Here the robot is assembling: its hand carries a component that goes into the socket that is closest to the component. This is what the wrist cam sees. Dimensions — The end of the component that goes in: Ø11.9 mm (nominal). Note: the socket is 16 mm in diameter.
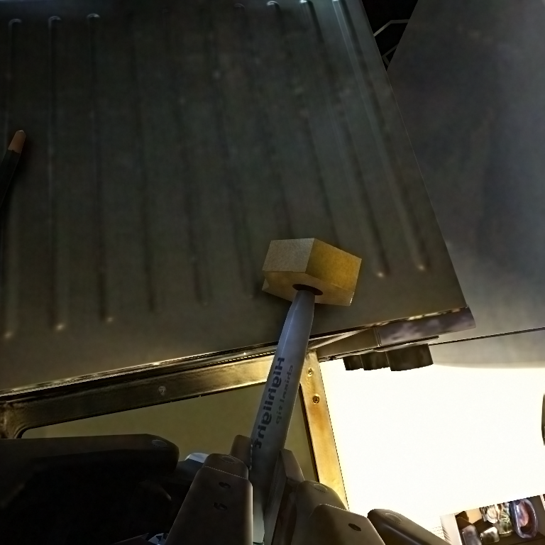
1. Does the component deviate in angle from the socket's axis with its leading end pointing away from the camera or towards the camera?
Away
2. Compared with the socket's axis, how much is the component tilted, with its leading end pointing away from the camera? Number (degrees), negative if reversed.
12
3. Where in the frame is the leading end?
[306, 294]
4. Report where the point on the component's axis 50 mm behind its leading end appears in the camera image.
[279, 396]
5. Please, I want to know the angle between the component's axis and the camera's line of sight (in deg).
63°
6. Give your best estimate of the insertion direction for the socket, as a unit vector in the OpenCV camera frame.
[0.28, -0.92, 0.28]
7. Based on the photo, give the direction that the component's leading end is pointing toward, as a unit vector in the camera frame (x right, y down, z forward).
[0.28, -0.83, 0.48]
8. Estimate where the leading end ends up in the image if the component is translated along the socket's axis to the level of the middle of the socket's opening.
[307, 288]
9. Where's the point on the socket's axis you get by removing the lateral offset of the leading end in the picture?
[306, 295]
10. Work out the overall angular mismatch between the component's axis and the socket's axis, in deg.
12°
